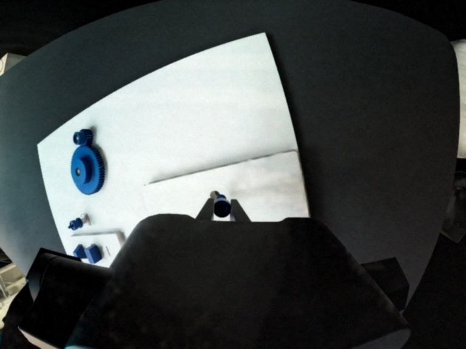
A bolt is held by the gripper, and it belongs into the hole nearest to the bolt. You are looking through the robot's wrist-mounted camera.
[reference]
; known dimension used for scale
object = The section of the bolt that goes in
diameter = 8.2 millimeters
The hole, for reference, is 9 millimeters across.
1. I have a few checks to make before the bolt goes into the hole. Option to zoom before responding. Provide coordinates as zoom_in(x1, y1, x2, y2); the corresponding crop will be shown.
zoom_in(170, 150, 270, 250)
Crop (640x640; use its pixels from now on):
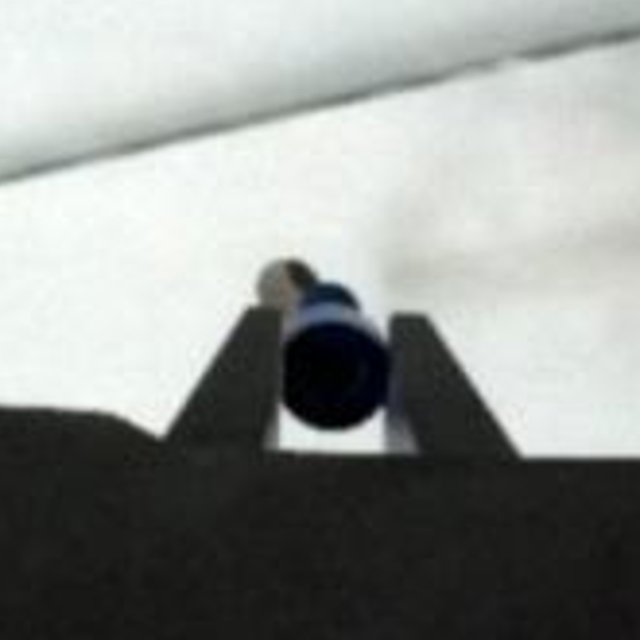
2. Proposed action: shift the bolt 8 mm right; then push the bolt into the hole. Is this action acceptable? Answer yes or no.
No. That move goes the wrong way. Swing the bolt's rear end 16° left, pivoting on its leading end. Move the bolt 8 mm left. Then slide it straight in.
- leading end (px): x=328, y=312
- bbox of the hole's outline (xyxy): [256, 258, 320, 323]
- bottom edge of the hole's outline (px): x=289, y=323
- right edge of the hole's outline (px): x=321, y=293
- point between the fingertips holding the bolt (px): x=322, y=342
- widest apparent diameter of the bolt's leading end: 64 px
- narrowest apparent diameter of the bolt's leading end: 61 px
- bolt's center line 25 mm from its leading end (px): x=330, y=367
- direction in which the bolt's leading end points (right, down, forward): [-0.06, -0.13, 0.99]
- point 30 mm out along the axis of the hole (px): x=212, y=355
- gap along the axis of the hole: 8 mm
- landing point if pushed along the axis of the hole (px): x=344, y=297
